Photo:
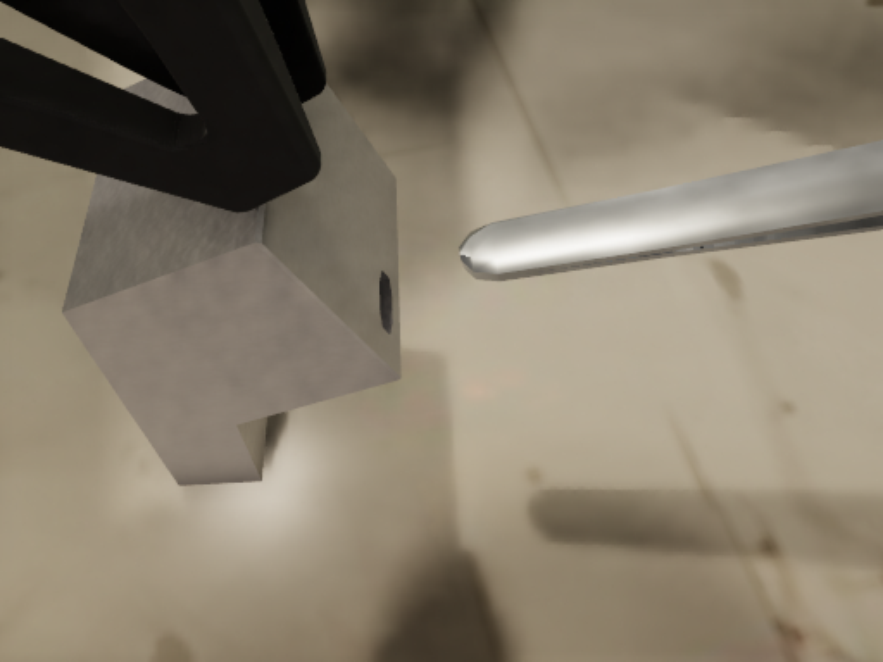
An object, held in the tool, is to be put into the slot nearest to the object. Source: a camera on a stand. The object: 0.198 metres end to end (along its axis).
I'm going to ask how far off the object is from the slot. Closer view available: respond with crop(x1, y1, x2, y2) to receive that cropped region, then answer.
crop(300, 20, 730, 450)
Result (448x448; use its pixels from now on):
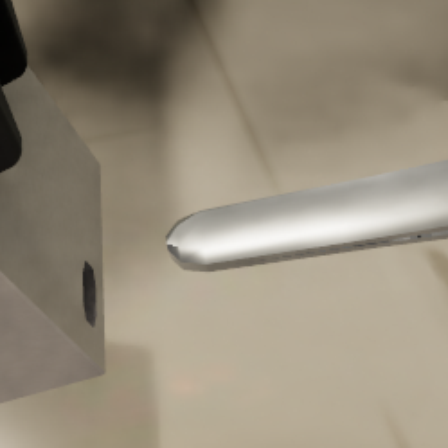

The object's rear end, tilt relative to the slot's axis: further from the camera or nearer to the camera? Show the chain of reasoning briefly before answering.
If it were straight, the object would be seen about 74° from end-on
It's seen about 83° from end-on
Its rear end leans 83 - 74 = 9° further from the camera, so its leading end points nearer to the camera
Answer: Further

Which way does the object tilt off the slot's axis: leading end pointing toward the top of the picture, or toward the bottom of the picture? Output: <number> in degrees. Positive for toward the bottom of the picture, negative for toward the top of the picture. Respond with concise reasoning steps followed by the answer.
Leading end at [168, 247]
30 mm back along its center line: [353, 215]
If it were straight, that would be at [348, 189]
The difference has a component of 26.5 px toward the bottom of the picture
At about 6.42 px/mm, that's 26.5 / 6.42 = 4.1 mm
Its rear end leans asin(4.1 / 30) = 8° that way, so its leading end points toward the top of the picture
Answer: -8
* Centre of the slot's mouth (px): [89, 293]
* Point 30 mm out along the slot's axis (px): [255, 241]
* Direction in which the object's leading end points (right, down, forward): [-0.98, 0.16, 0.15]
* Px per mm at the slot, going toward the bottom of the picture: 5.8
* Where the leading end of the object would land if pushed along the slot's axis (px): [82, 274]
